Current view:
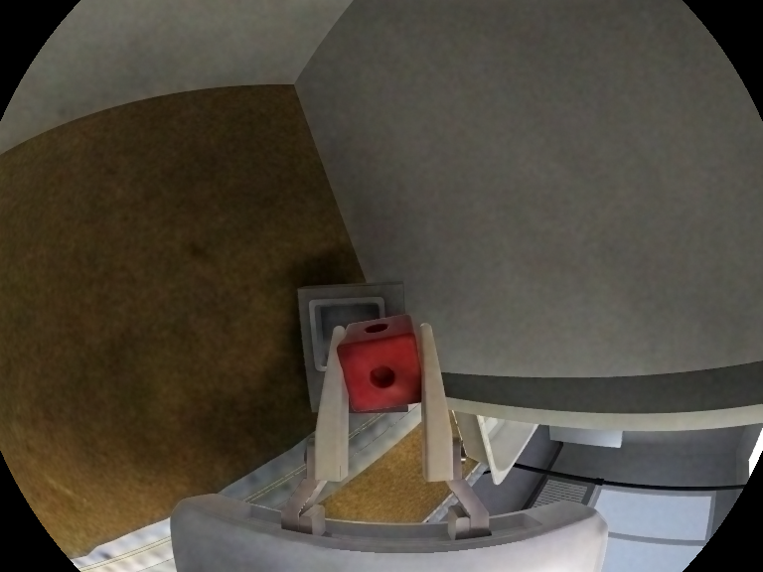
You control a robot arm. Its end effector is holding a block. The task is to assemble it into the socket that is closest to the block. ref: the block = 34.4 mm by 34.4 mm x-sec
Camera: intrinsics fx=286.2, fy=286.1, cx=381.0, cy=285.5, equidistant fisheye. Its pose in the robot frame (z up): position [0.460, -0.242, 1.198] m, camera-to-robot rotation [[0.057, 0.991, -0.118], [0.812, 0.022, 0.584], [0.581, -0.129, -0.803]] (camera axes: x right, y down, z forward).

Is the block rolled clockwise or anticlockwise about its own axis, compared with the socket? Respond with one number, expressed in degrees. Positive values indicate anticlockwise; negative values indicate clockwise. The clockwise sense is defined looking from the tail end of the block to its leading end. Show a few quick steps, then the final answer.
Across its leading end, its midline runs from (354, 352) to (415, 342)
Matched to the socket, that would run from (353, 348) to (415, 346)
So it's rolled about 8° anticlockwise
So: 8
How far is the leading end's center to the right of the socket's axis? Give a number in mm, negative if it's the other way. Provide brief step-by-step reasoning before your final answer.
Leading end at (384, 347), socket at (348, 335)
Gap along the axis ≈ 14.6 mm
Pushed straight in, it lands at (385, 340)
Its miss has a component of 36.7 px to the right
Scale that way ≈ 1.69 px/mm
Offset = 36.7 / 1.69 = 21.7 mm
So: 21.7
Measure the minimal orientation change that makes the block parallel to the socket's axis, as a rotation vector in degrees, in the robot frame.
[0, -4, -3]
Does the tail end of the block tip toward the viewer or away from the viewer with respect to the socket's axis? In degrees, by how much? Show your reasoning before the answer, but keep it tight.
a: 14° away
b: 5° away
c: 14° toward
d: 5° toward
Leading end at (384, 347)
30 mm back along its center line: (382, 372)
If it were straight, that would be at (382, 367)
The difference has a component of 5.4 px away from the viewer
At about 2.09 px/mm, that's 5.4 / 2.09 = 2.6 mm
Its tail end leans asin(2.6 / 30) = 5° that way, so its leading end points toward the viewer
So: b
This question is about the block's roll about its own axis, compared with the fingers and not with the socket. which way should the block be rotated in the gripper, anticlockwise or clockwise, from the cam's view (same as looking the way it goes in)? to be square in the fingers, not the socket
clockwise
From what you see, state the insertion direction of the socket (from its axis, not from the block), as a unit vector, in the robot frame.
[-0.19, 0.61, -0.77]
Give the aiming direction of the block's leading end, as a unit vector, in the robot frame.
[-0.28, 0.60, -0.75]
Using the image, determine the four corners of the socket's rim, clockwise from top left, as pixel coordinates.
(313, 304), (378, 302), (382, 365), (319, 366)
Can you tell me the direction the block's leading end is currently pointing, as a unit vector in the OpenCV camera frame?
[0.04, -0.17, 0.98]
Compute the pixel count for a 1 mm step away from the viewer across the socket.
1.6
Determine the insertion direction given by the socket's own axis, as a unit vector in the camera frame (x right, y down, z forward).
[0.04, -0.08, 1.00]
